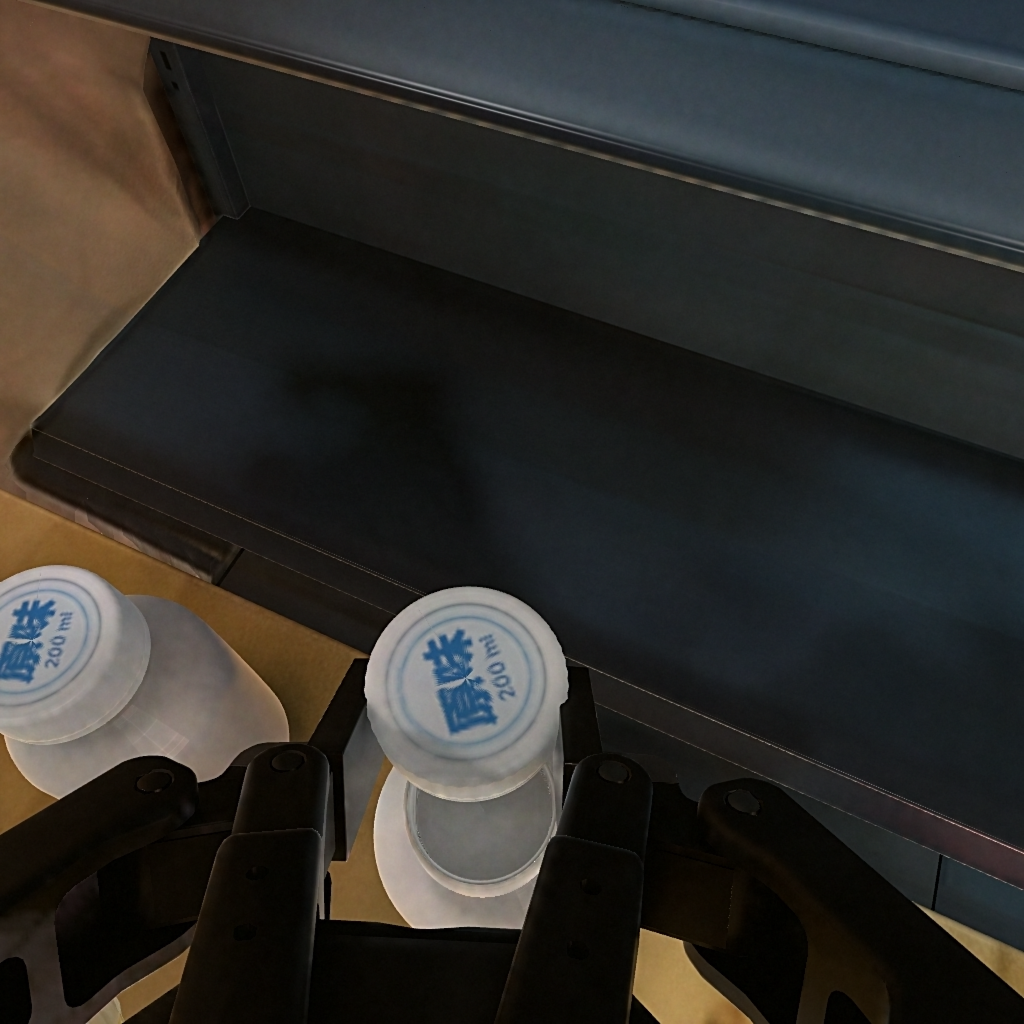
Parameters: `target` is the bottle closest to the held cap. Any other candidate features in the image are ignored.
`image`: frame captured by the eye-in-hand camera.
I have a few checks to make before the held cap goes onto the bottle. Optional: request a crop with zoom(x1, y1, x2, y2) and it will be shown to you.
zoom(200, 474, 750, 1024)
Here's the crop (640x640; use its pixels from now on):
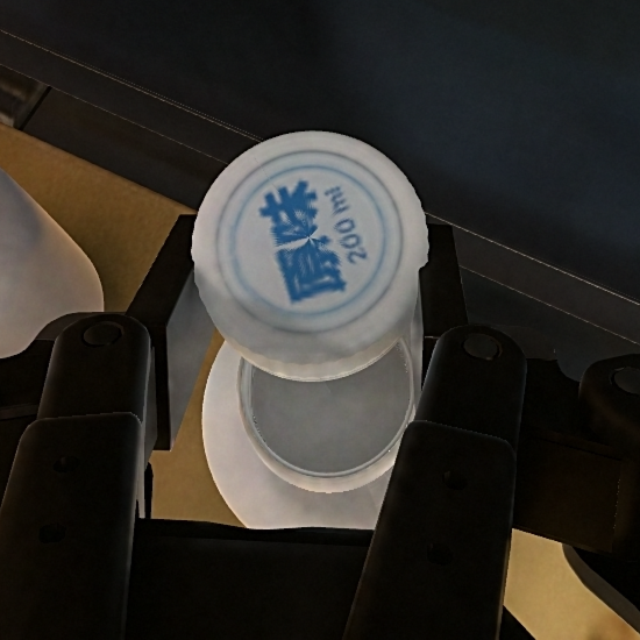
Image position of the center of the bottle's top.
[328, 380]
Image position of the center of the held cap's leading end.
[314, 265]
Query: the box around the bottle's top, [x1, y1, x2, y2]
[235, 287, 420, 482]
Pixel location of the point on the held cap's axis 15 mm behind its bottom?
[310, 240]
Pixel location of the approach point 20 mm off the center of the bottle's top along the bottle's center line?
[324, 360]
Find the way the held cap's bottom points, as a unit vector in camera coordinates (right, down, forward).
[0.01, 0.49, 0.87]
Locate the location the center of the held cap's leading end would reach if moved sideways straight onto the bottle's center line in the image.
[326, 371]
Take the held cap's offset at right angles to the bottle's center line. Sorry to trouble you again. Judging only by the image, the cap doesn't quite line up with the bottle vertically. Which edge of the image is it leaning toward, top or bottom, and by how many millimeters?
Top, 18.2 mm
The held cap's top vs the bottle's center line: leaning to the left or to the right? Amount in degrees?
Left, 0.5°
